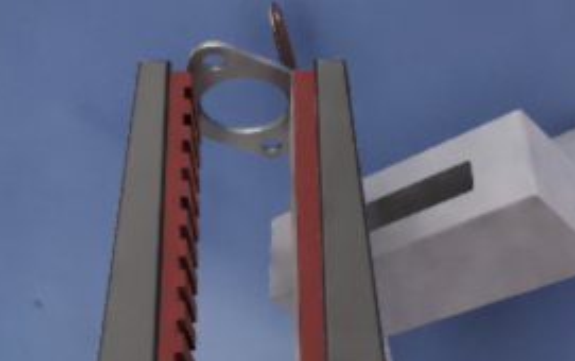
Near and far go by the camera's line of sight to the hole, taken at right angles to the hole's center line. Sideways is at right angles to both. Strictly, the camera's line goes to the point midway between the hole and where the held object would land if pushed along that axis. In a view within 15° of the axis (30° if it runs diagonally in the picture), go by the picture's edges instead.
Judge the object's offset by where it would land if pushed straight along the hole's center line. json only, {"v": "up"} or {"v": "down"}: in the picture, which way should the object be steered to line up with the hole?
{"v": "up"}
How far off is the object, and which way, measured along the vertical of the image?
7 mm toward the bottom
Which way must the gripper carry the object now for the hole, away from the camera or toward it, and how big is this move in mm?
Toward the camera, 11 mm.
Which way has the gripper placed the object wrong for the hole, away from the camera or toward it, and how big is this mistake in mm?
Away from the camera, 11 mm.
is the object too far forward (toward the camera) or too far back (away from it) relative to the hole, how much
too far back, 11 mm
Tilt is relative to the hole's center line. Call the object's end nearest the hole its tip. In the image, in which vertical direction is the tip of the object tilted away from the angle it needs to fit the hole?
Down
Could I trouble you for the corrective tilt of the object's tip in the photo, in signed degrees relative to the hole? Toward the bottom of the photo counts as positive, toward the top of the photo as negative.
-13°
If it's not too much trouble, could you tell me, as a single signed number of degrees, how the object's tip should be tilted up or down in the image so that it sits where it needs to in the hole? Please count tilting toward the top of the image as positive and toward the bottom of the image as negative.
+13°
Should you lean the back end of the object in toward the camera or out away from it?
away
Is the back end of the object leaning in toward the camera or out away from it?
toward
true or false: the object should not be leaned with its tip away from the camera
true
